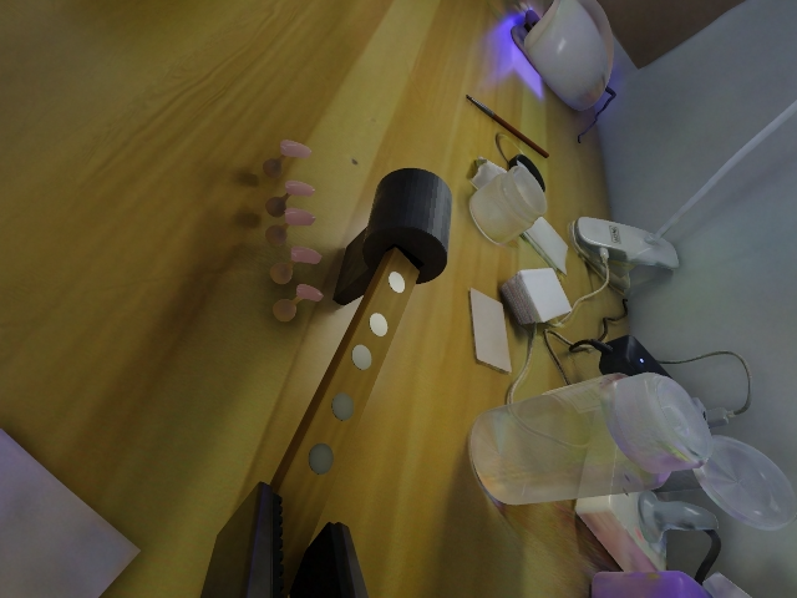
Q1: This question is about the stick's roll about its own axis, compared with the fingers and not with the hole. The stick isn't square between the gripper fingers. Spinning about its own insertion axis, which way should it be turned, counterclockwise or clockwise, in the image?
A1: counterclockwise
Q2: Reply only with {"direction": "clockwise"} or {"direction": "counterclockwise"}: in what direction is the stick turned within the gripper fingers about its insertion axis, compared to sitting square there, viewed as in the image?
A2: {"direction": "clockwise"}
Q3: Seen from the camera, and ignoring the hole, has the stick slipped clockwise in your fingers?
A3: Yes
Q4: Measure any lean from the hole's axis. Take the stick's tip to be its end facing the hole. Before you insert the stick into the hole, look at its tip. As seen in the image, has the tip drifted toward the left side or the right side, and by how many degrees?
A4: The right side, 11 degrees
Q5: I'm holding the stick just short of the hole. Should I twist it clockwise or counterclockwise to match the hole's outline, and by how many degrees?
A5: Counterclockwise, 5 degrees.
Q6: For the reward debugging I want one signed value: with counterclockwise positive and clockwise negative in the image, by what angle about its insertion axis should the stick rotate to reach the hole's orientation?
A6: 5°
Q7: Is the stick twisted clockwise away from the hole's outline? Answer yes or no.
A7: Yes
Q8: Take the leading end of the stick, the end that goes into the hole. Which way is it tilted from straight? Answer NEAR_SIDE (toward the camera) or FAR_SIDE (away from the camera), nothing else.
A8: FAR_SIDE
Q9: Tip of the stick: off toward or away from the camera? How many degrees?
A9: Away, 4°
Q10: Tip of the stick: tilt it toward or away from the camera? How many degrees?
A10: Toward, 4°
